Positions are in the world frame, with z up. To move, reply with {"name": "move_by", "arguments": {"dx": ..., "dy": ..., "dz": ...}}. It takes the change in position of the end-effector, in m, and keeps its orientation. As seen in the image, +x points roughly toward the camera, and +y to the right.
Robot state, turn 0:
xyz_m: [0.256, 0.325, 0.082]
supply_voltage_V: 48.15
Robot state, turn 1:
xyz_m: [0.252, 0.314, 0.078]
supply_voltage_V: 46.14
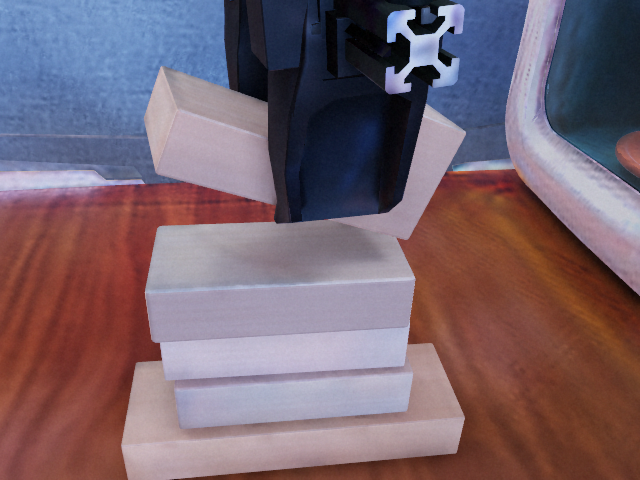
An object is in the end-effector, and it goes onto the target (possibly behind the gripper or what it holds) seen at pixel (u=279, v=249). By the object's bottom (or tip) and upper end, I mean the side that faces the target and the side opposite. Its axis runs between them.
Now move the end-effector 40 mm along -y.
{"name": "move_by", "arguments": {"dx": 0.000, "dy": -0.040, "dz": 0.000}}

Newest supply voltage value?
46.14 V

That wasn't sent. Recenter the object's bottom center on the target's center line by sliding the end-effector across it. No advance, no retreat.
{"name": "move_by", "arguments": {"dx": 0.001, "dy": 0.000, "dz": 0.000}}
